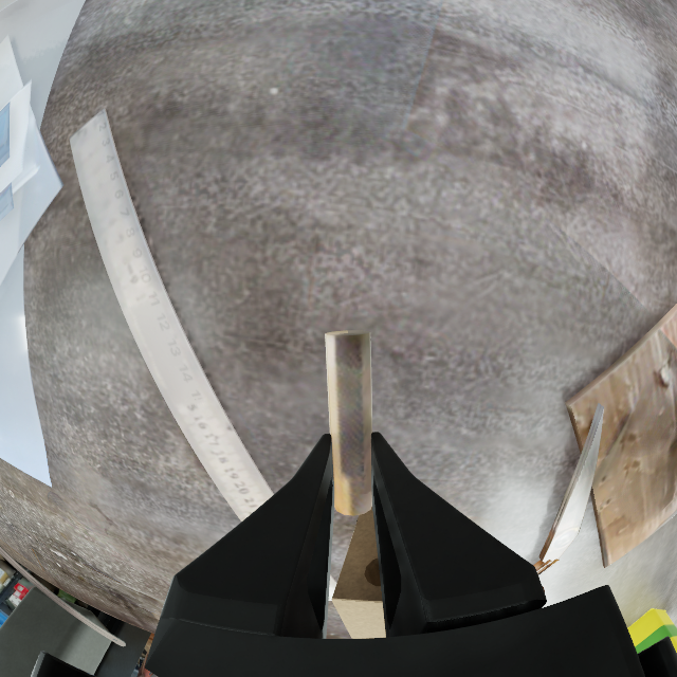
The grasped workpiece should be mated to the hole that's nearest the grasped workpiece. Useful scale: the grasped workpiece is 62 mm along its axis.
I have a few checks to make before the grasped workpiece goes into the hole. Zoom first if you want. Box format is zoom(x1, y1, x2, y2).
zoom(190, 357, 510, 677)
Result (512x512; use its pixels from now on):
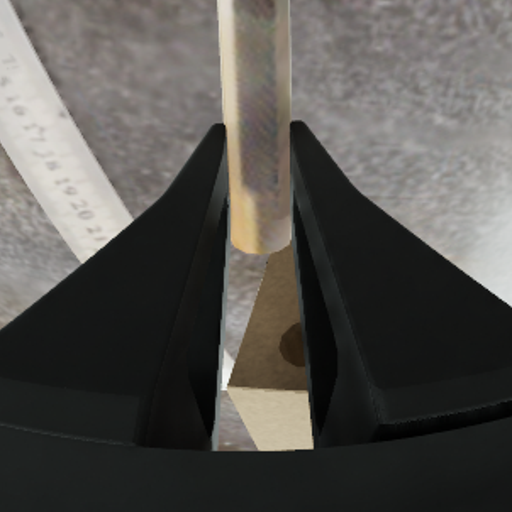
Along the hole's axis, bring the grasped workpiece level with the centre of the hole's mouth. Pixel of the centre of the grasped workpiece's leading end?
(287, 322)
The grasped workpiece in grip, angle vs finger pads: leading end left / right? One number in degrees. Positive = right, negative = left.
0
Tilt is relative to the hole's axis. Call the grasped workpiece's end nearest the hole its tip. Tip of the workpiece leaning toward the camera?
Yes
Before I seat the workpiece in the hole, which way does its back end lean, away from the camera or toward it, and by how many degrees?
Away from the camera, by 5 degrees.
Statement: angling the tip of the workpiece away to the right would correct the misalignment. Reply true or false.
true
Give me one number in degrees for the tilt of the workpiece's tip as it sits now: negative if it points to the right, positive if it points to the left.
+11°
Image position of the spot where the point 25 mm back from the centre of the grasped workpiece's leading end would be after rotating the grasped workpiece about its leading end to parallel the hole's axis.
(235, 148)
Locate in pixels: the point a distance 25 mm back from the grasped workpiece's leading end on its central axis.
(257, 139)
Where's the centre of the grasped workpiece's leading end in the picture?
(261, 237)
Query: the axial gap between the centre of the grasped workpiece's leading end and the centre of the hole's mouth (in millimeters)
32
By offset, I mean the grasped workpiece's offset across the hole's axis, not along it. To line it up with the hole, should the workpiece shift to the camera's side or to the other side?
the camera's side
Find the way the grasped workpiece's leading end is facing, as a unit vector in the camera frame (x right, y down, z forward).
[0.05, 0.99, 0.13]
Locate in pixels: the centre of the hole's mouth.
(312, 342)
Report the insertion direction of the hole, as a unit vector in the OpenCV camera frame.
[0.23, 0.95, 0.22]
